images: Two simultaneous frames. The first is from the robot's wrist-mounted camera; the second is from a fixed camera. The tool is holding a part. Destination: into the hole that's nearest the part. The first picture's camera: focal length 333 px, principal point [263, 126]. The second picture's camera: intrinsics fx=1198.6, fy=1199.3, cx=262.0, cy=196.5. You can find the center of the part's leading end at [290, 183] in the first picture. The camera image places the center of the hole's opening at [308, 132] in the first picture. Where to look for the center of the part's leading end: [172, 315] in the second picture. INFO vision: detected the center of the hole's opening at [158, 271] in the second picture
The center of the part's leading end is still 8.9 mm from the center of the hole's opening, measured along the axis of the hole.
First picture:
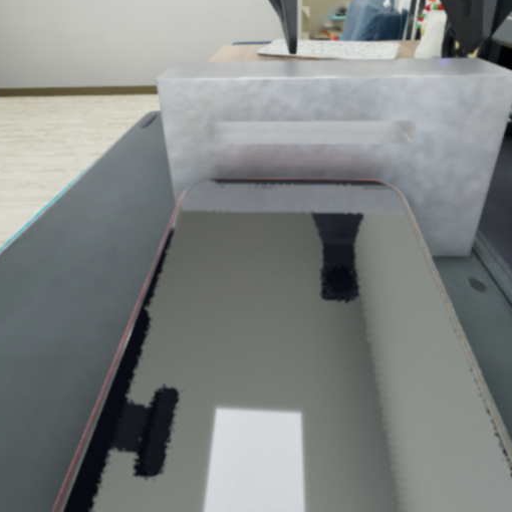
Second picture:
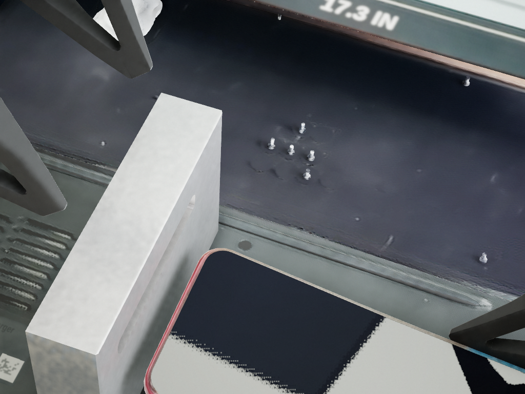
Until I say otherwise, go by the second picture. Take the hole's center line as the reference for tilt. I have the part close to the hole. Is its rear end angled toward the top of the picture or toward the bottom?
Bottom

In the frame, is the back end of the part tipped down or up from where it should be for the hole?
down

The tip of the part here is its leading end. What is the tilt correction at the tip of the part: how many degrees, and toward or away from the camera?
7° away from the camera

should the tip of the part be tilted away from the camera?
yes

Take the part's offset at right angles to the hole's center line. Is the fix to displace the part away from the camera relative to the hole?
No

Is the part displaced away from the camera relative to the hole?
Yes

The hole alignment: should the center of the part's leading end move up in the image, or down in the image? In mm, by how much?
up, 15.0 mm

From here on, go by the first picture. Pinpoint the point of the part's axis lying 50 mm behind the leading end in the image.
[296, 316]

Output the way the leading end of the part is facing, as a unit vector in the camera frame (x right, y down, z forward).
[0.04, -0.51, 0.86]

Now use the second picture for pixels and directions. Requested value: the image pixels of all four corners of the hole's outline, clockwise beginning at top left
[195, 191], [195, 205], [118, 358], [117, 345]

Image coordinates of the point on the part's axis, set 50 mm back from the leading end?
[287, 361]

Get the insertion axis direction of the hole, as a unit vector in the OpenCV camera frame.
[-0.94, -0.29, 0.17]

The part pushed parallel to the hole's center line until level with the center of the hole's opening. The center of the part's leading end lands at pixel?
[152, 308]

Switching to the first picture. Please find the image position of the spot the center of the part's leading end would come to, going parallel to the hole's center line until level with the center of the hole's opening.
[289, 171]

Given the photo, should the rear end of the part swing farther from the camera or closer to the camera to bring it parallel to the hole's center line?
closer

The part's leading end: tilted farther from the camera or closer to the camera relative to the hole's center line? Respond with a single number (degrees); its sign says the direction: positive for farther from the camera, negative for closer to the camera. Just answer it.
-8

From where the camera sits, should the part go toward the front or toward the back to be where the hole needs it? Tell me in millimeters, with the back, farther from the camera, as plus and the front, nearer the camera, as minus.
-16.0 mm
